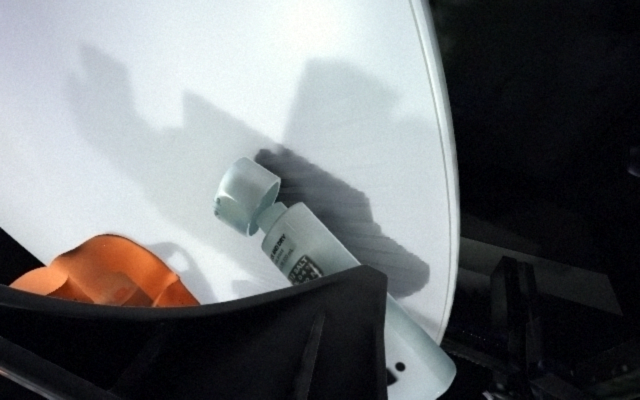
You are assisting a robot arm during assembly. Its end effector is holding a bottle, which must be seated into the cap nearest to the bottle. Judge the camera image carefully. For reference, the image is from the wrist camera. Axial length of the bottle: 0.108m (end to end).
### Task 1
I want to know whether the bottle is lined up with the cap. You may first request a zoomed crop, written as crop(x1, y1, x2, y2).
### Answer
crop(210, 140, 390, 320)
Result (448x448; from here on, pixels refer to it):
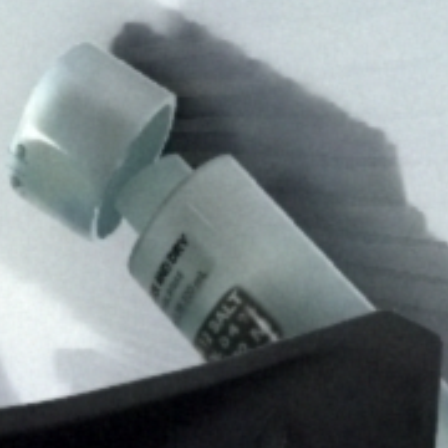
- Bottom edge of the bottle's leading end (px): x=118, y=211
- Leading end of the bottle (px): x=148, y=183
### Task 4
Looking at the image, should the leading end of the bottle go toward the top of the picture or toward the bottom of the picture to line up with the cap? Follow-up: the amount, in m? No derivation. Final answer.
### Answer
Down, 0.0004 m
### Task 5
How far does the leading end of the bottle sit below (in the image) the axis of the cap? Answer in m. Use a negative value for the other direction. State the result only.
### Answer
-0.0004
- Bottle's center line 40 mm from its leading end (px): x=269, y=317
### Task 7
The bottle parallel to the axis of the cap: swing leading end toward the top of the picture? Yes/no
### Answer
No
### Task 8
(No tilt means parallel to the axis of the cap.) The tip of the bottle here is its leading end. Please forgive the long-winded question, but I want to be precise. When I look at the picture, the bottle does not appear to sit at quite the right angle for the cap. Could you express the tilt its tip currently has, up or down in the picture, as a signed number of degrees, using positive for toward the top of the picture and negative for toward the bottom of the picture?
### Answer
+14°
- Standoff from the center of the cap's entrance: 0.0041 m
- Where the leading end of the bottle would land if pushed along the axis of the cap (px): x=133, y=173
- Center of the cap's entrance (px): x=132, y=174
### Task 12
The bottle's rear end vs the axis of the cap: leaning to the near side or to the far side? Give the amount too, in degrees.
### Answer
Near side, 13°
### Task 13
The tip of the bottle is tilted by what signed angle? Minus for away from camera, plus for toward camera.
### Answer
-13°
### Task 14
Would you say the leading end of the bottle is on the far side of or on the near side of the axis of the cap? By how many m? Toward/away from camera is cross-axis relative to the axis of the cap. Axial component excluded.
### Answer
Can't tell exactly from this view: probably between 0.0100 m to the near side and 0.0020 m to the far side. A closer look or another angle would help.
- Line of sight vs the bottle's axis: 68°
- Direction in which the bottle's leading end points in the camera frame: [-0.67, -0.68, 0.30]
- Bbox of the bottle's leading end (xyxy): [115, 153, 180, 211]
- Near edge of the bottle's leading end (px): x=136, y=172
